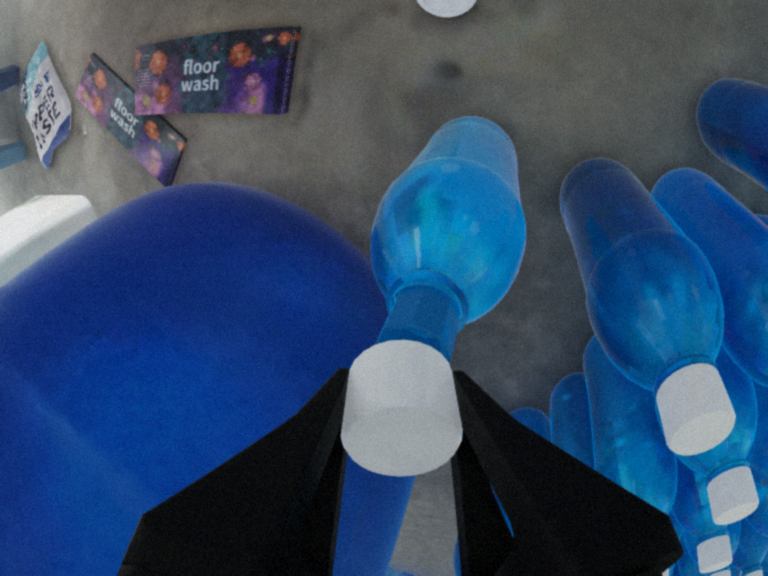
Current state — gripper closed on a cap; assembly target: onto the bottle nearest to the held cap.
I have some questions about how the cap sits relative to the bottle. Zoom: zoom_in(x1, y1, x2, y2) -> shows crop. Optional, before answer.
zoom_in(310, 250, 540, 480)
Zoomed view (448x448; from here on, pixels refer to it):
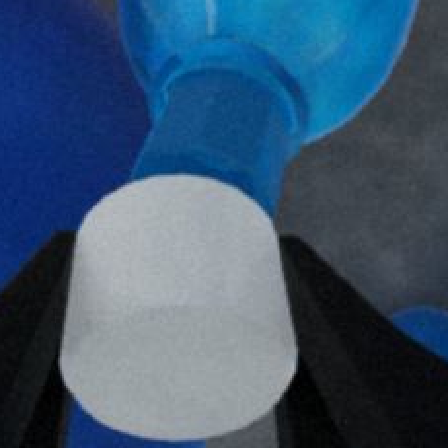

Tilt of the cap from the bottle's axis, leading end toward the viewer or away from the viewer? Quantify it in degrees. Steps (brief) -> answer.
If it were straight, the cap would be seen about 50° from end-on
It's seen about 42° from end-on
Its rear end leans 50 - 42 = 8° toward the viewer, so its leading end points away from the viewer
=> Away, 8°

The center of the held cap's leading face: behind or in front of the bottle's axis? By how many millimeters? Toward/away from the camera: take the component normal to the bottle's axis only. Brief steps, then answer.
Leading end at (176, 256), bottle at (198, 201)
Gap along the axis ≈ 14.3 mm
Pushed straight on, it lands at (197, 193)
Its miss has a component of 7.1 px toward the viewer
Scale that way ≈ 4.28 px/mm
Offset = 7.1 / 4.28 = 1.7 mm
=> In front, 1.7 mm

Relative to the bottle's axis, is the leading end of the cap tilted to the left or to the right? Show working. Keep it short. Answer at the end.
Leading end at (176, 256)
20 mm back along its center line: (178, 357)
If it were straight, that would be at (138, 362)
The difference has a component of 35.5 px to the right
At about 7.55 px/mm, that's 35.5 / 7.55 = 4.7 mm
Its rear end leans asin(4.7 / 20) = 14° that way, so its leading end points to the left
=> Left

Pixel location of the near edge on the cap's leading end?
(198, 176)

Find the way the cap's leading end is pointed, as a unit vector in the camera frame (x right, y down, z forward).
[0.02, -0.48, 0.88]
